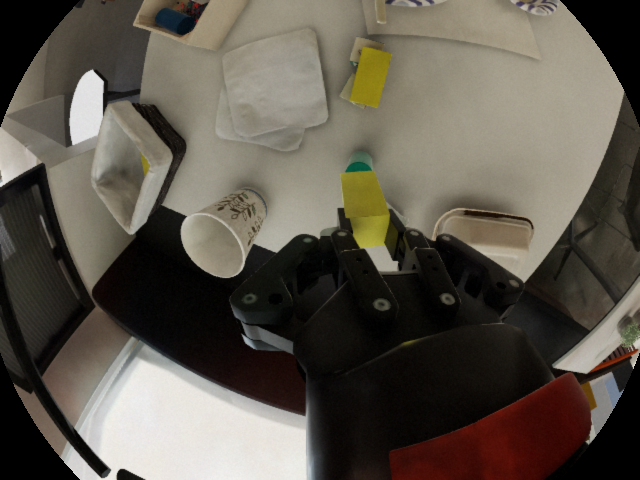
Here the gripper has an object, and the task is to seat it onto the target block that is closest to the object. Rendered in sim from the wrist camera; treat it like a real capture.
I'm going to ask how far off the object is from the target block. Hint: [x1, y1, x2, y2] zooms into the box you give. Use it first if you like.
[280, 120, 410, 250]
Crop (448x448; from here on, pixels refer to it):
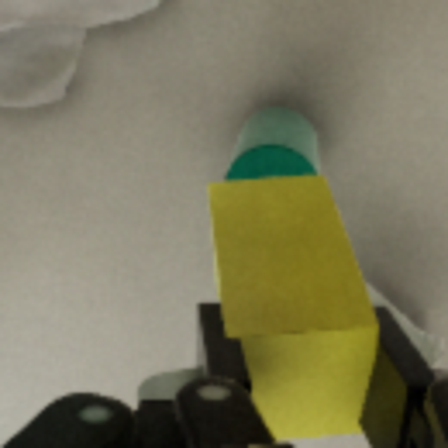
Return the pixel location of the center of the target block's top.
x=272, y=191
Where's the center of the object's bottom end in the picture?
x=268, y=227
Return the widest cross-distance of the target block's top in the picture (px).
97
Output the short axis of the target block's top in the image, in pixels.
91
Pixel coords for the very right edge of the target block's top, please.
x=320, y=198
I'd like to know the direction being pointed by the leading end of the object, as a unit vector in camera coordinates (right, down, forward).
[0.01, -0.70, 0.71]
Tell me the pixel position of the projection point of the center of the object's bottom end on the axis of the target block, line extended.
x=268, y=226
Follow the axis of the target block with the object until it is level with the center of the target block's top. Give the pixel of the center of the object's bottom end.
x=272, y=192
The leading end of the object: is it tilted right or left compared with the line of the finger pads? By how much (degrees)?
1 deg right
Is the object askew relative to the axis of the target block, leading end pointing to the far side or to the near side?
near side
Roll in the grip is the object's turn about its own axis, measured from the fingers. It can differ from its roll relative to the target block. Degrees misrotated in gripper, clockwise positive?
-7°
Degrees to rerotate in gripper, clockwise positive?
+7°
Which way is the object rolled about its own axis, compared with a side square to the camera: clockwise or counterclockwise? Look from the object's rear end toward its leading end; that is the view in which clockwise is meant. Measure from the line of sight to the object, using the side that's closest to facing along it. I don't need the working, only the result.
clockwise
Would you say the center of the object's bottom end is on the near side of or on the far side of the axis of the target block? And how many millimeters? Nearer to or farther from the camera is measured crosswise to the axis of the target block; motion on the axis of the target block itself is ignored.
0 mm
